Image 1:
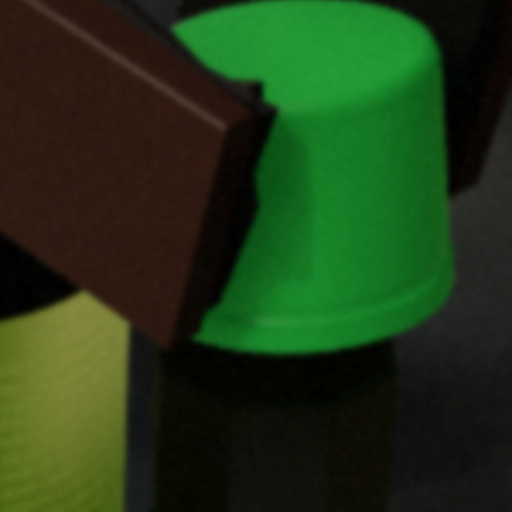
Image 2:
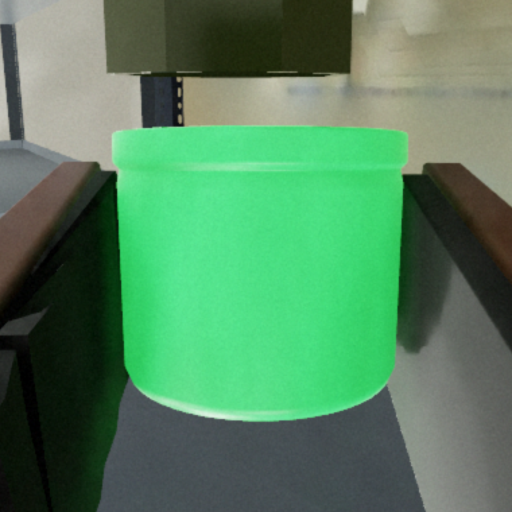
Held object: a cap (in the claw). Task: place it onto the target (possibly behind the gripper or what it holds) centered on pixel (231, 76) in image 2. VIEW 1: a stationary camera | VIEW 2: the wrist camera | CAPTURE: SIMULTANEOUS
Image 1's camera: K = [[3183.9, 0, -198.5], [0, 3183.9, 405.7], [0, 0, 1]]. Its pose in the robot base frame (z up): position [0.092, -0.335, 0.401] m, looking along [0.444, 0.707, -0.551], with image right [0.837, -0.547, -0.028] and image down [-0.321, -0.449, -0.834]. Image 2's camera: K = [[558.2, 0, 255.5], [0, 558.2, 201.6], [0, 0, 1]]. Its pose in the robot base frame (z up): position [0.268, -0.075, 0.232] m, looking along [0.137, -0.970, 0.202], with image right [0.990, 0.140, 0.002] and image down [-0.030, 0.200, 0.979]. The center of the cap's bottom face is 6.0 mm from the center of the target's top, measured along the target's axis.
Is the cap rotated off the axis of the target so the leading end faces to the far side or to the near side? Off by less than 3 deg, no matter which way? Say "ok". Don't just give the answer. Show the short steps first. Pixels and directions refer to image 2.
Leading end at (259, 133)
20 mm back along its center line: (259, 319)
If it were straight, that would be at (259, 312)
The difference has a component of 9.2 px to the near side
At about 3.65 px/mm, that's 9.2 / 3.65 = 2.5 mm
Its tail end leans asin(2.5 / 20) = 7° that way, so its leading end points to the far side
So: far side
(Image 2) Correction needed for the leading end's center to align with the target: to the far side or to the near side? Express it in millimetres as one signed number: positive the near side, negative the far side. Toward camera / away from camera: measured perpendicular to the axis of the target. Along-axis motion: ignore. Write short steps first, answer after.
Image 2: leading end at (259, 133), target at (231, 76)
Image 1: leading end at (298, 283), target at (277, 346)
Let g be the gap along the axis, d the offset away from image 2's camera, and s the offset to the right in image 2
s ≈ 2.9 mm
In image 2 it looks 6.0 mm out along the axis: 1.0 g + 0.02 d = 6.0
In image 1 it looks 1.7 mm across the axis (right is positive): 0.76 d + 0.65 s = 1.7
Solving: g = 6.0 mm, d = -0.2 mm
So: -0.2
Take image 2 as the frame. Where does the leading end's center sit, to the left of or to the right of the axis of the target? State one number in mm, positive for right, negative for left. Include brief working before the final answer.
Leading end at (259, 133), target at (231, 76)
Gap along the axis ≈ 6.0 mm
Pushed straight on, it lands at (259, 75)
Its miss has a component of 27.8 px right
Scale that way ≈ 9.67 px/mm
Offset = 27.8 / 9.67 = 2.9 mm
So: 2.9
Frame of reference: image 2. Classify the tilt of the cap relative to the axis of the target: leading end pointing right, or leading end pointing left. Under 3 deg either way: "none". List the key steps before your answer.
Leading end at (259, 133)
20 mm back along its center line: (259, 319)
If it were straight, that would be at (259, 312)
The difference has a component of 0.8 px left
At about 9.05 px/mm, that's 0.8 / 9.05 = 0.1 mm
Its tail end leans asin(0.1 / 20) = 0° that way
So: none
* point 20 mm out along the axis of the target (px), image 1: (288, 170)
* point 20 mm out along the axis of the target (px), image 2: (233, 260)
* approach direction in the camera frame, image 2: [0.00, -0.98, -0.20]
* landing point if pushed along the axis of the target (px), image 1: (294, 334)
